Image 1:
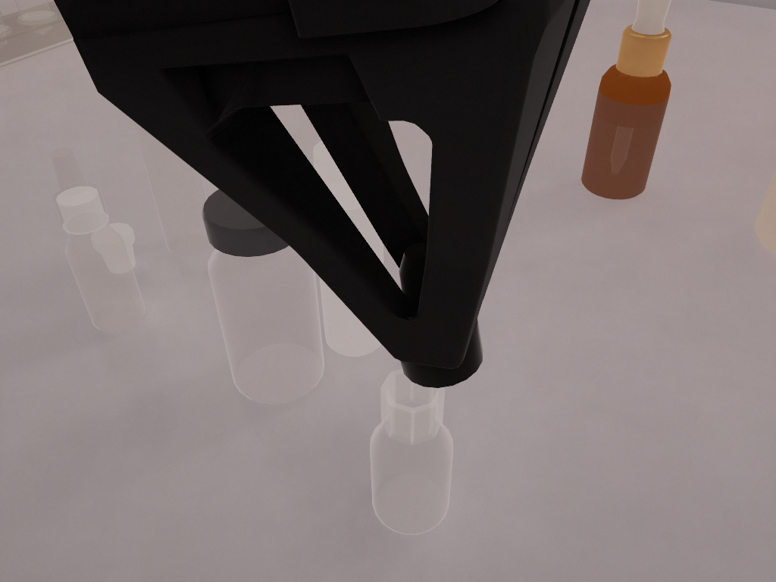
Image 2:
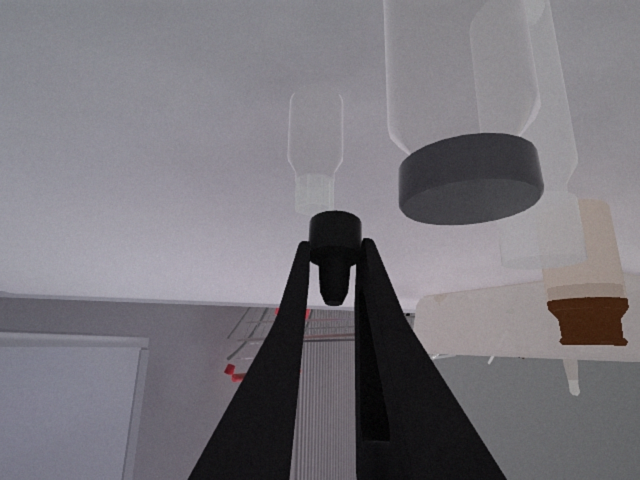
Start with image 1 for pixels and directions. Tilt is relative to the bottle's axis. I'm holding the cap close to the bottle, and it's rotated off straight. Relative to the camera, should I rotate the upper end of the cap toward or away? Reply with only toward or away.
toward
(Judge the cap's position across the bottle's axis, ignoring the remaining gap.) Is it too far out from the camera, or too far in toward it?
Too far out from the camera, 5.9 mm.
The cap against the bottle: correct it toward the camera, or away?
toward the camera
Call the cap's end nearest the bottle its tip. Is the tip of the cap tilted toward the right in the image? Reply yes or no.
yes
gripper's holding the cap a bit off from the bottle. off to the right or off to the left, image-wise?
to the right
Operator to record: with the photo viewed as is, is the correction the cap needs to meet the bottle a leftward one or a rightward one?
Leftward
